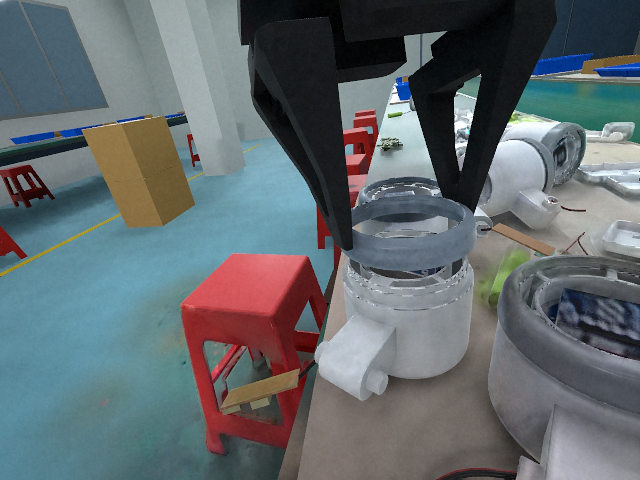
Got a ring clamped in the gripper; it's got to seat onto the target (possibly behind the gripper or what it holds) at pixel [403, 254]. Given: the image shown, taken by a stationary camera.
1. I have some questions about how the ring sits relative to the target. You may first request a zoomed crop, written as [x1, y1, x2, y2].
[340, 180, 540, 380]
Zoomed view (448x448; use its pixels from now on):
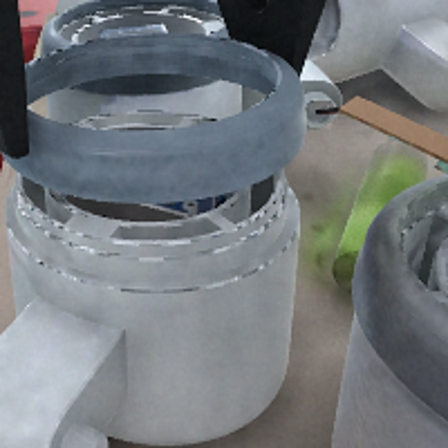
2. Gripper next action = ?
Move the ring 7.1 mm towards the camera. Then guide it straight on.
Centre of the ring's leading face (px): x=142, y=126
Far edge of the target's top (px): x=142, y=109
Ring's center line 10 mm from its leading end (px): x=141, y=81
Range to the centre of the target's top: 14.2 cm
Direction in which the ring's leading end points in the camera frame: [0.15, 0.89, 0.43]
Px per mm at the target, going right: 5.2
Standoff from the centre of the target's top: 5.3 mm
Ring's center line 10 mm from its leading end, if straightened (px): x=141, y=82
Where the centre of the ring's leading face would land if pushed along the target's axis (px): x=143, y=148
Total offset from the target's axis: 7.1 mm
